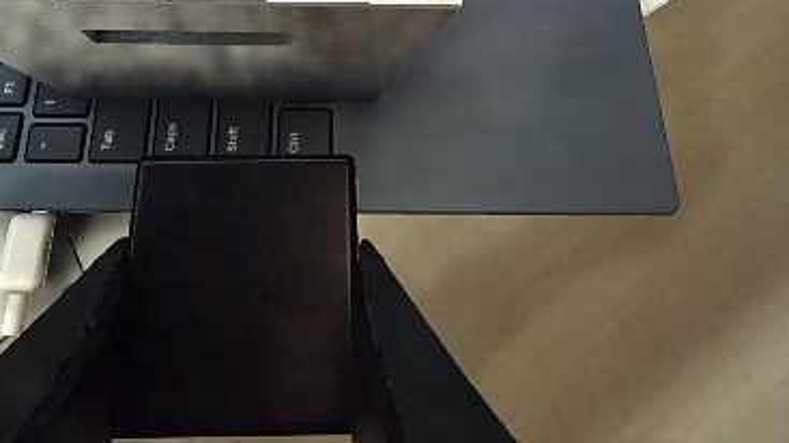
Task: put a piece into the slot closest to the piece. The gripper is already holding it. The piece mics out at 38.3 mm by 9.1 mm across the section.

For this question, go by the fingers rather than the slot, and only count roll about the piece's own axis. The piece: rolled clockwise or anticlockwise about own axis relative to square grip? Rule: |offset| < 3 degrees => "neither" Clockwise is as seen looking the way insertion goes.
neither
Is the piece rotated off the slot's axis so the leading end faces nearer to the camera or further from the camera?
further
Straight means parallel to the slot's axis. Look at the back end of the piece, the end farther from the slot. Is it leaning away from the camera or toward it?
Toward it
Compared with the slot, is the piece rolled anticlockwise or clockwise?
anticlockwise
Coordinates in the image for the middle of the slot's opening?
(191, 38)
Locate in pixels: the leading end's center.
(249, 156)
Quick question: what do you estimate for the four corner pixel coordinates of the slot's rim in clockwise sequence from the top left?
(78, 29), (293, 33), (293, 46), (94, 43)
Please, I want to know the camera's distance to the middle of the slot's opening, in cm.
11.4 cm
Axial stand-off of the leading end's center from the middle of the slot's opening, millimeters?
21.6 mm
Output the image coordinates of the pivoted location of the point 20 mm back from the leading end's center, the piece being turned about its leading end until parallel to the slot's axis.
(243, 281)
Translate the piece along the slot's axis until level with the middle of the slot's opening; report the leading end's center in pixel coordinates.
(254, 40)
